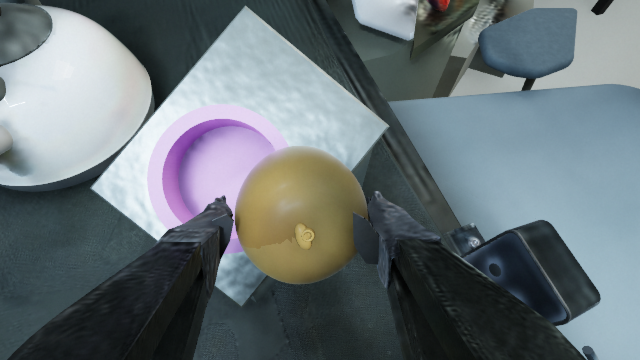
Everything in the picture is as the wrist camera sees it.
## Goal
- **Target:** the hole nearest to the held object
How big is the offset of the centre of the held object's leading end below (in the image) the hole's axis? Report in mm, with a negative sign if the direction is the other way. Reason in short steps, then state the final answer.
Leading end at (302,206), hole at (224,178)
Gap along the axis ≈ 14.6 mm
Pushed straight in, it lands at (301,204)
Its miss has a component of 25.7 px toward the bottom of the picture
Scale that way ≈ 2.41 px/mm
Offset = 25.7 / 2.41 = 10.7 mm
Answer: 10.7
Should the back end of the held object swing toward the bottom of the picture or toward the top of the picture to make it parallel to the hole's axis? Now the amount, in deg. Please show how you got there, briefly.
Leading end at (302,206)
30 mm back along its center line: (304,234)
If it were straight, that would be at (303,213)
The difference has a component of 20.7 px toward the bottom of the picture
At about 3.42 px/mm, that's 20.7 / 3.42 = 6.1 mm
Its back end leans asin(6.1 / 30) = 12° that way, so its leading end points toward the top of the picture
Answer: 12° up
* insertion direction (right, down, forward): [-0.06, 0.01, 1.00]
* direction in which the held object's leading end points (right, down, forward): [-0.07, -0.19, 0.98]
